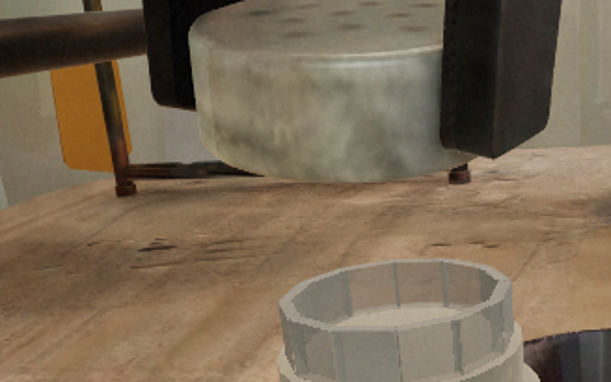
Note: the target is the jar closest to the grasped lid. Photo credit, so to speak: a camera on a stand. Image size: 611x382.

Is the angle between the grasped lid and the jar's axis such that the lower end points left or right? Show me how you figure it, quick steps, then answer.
Lower end at (350, 134)
10 mm back along its center line: (348, 61)
If it were straight, that would be at (342, 59)
The difference has a component of 6.0 px right
At about 7.44 px/mm, that's 6.0 / 7.44 = 0.8 mm
Its upper end leans asin(0.8 / 10) = 5° that way, so its lower end points left
So: Left
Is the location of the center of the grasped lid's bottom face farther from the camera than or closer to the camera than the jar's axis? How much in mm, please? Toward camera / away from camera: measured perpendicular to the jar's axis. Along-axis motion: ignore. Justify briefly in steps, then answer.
Lower end at (350, 134), jar at (394, 290)
Gap along the axis ≈ 24.0 mm
Pushed straight on, it lands at (369, 298)
Its miss has a component of 5.0 px closer to the camera
Scale that way ≈ 2.03 px/mm
Offset = 5.0 / 2.03 = 2.5 mm
So: Closer, 2.5 mm
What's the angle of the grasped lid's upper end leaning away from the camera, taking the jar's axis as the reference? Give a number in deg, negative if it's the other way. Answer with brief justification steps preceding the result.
If it were straight, the grasped lid would be seen about 82° from end-on
It's seen about 72° from end-on
Its upper end leans 82 - 72 = 10° closer to the camera, so its lower end points farther from the camera
So: -10
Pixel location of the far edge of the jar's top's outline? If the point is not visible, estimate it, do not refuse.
(389, 258)
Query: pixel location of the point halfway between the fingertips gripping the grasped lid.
(348, 126)
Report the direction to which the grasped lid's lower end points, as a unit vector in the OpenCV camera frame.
[-0.01, 0.85, 0.53]
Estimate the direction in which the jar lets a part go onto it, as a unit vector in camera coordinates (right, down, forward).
[0.08, 0.92, 0.39]
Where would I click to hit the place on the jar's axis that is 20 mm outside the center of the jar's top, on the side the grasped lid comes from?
(381, 157)
